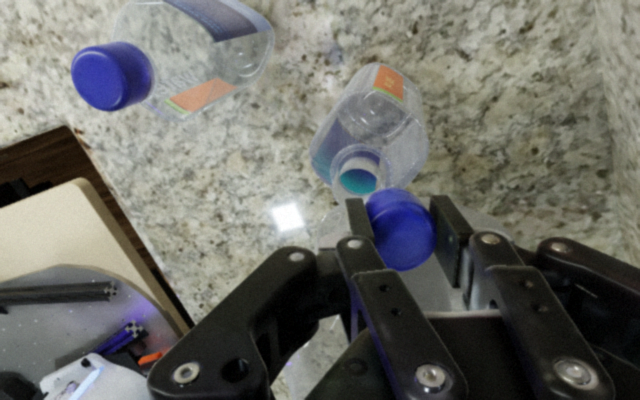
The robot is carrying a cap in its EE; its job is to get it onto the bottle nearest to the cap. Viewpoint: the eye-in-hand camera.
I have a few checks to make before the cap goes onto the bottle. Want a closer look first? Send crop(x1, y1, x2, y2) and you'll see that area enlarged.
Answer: crop(290, 120, 480, 310)
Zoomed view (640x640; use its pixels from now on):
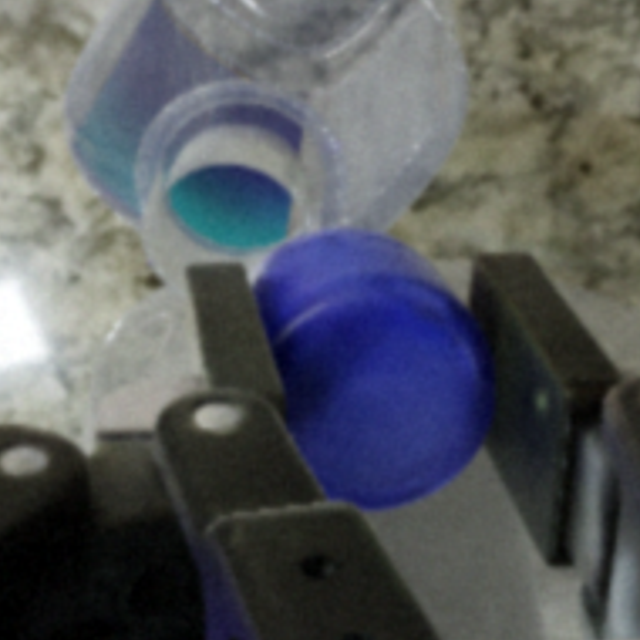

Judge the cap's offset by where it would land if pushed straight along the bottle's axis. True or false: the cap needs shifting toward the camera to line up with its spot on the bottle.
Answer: True

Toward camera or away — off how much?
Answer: 5.8 mm away from the camera.

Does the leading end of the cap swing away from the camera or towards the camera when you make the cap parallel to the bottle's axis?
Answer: towards

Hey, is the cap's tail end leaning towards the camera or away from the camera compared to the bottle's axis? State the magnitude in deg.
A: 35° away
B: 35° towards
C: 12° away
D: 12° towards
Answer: D

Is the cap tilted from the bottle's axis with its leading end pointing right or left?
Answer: left
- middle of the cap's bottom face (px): [339, 338]
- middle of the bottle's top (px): [228, 234]
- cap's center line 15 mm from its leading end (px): [361, 378]
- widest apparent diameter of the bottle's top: 179 px
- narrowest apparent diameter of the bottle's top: 159 px
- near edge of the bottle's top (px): [239, 151]
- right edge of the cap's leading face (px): [453, 350]
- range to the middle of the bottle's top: 19.2 cm
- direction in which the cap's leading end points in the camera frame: [-0.01, -0.27, 0.96]
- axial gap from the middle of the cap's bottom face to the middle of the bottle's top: 14.6 mm
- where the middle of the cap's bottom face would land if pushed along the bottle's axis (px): [343, 288]
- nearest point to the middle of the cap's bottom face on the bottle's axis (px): [216, 281]
